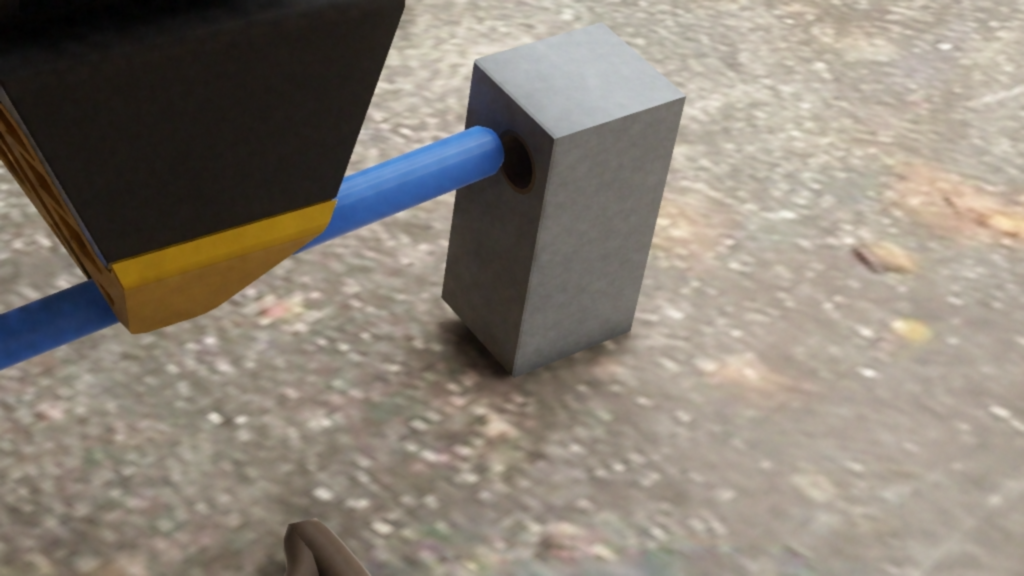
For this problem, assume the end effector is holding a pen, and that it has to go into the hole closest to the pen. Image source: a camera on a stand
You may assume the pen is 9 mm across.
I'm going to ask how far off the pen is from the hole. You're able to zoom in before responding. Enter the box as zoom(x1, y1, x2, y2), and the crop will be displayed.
zoom(370, 70, 590, 290)
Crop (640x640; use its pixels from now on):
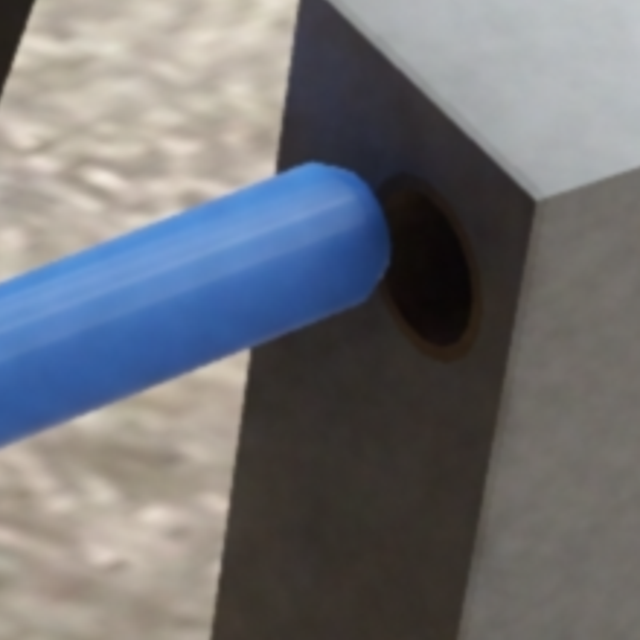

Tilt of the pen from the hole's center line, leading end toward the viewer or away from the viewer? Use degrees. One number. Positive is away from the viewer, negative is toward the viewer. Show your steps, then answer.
If it were straight, the pen would be seen about 59° from end-on
It's seen about 62° from end-on
Its back end leans 62 - 59 = 3° away from the viewer, so its leading end points toward the viewer
Answer: -3

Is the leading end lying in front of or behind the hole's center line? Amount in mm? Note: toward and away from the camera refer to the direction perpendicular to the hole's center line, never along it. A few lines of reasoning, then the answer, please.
Leading end at x=358, y=223, hole at x=424, y=268
Gap along the axis ≈ 2.4 mm
Pushed straight in, it lands at x=390, y=213
Its miss has a component of 15.8 px away from the viewer
Scale that way ≈ 8.46 px/mm
Offset = 15.8 / 8.46 = 1.9 mm
Answer: 1.9 mm behind

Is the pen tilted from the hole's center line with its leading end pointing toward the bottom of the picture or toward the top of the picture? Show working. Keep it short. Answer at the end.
Leading end at x=358, y=223
20 mm back along its center line: x=79, y=333
If it were straight, that would be at x=79, y=313
The difference has a component of 19.9 px toward the bottom of the picture
At about 17.0 px/mm, that's 19.9 / 17.0 = 1.2 mm
Its back end leans asin(1.2 / 20) = 3° that way, so its leading end points toward the top of the picture
Answer: Up

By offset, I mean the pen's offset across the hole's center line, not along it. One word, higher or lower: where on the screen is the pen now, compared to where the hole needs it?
higher

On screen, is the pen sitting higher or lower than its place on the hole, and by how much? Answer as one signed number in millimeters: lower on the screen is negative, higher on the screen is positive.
+3.8 mm
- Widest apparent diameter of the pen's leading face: 141 px
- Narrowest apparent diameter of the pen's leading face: 65 px
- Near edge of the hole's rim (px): x=465, y=255
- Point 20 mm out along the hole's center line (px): x=148, y=359
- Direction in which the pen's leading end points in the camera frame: [0.82, -0.36, 0.45]
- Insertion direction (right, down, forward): [0.81, -0.30, 0.49]
